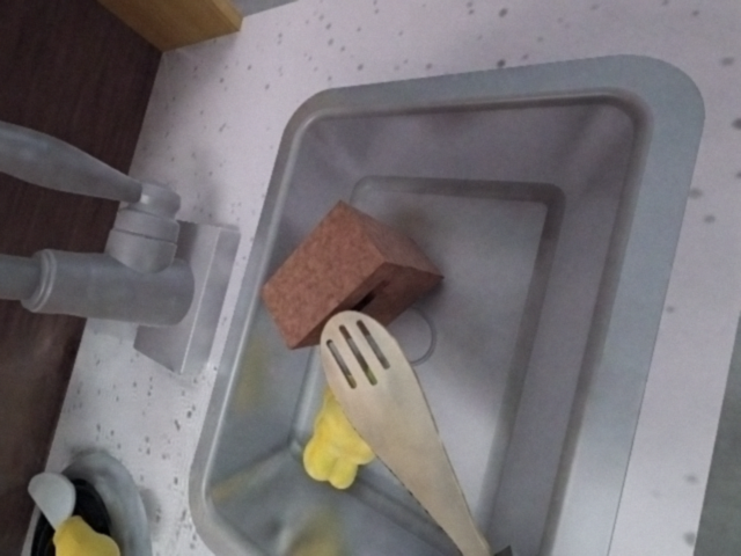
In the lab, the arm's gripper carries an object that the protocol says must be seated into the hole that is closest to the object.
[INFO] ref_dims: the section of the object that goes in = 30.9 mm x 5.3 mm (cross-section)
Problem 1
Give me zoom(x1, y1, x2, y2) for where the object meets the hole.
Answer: zoom(140, 116, 580, 556)
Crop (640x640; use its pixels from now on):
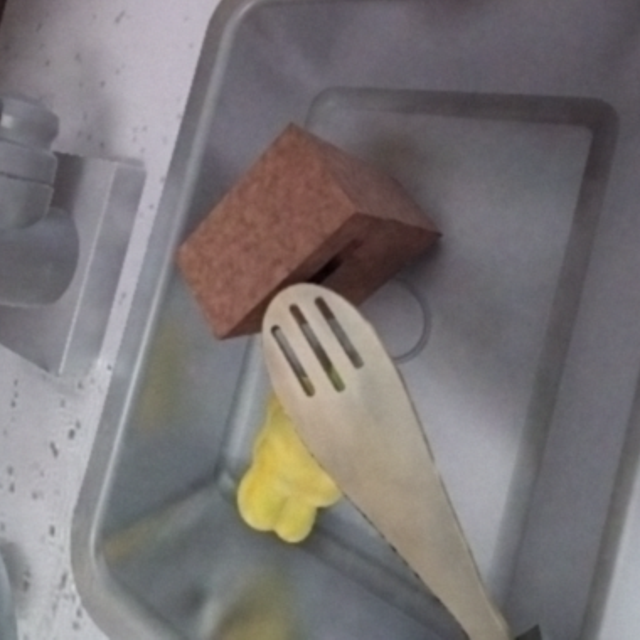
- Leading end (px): (283, 290)
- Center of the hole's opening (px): (321, 275)
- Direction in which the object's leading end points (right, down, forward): [-0.53, -0.77, 0.36]
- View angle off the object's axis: 71°
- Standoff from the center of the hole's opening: 2.1 mm
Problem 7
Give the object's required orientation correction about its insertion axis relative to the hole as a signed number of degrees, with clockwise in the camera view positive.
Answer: -20°
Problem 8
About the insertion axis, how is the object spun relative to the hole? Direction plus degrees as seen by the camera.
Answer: CW 20°
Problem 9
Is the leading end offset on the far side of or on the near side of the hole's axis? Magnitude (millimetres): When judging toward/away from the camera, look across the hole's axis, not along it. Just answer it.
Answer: Near side, 13.6 mm
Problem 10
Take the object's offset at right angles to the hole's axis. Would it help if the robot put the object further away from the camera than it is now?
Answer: Yes
